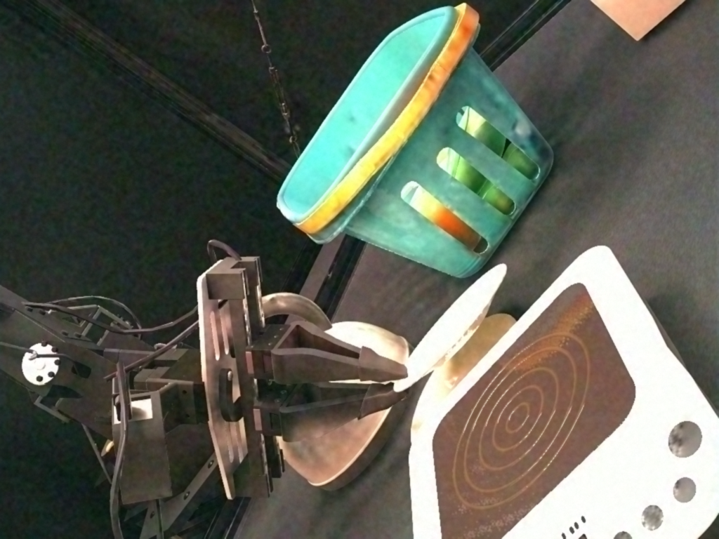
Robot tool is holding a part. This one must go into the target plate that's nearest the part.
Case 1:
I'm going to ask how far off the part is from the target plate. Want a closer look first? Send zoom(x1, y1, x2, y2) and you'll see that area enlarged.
zoom(330, 150, 700, 520)
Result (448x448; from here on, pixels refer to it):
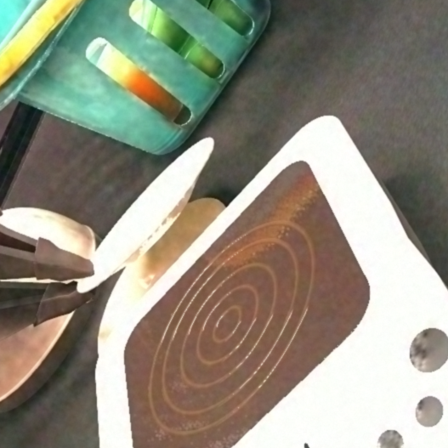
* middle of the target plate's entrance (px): (159, 282)
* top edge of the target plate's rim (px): (212, 204)
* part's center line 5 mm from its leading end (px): (150, 219)
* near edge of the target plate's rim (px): (193, 307)
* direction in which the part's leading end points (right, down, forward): [0.75, 0.66, 0.04]
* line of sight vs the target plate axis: 67°
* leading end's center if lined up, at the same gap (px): (133, 264)
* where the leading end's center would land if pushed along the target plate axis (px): (184, 244)

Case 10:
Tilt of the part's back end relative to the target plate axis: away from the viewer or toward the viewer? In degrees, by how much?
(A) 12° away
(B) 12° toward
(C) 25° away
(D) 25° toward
A

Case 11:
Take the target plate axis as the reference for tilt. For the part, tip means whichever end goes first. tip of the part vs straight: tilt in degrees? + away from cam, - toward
-12°

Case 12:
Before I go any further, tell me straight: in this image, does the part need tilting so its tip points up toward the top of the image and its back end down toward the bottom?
Yes

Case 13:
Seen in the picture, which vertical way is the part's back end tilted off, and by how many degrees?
Up, 7°
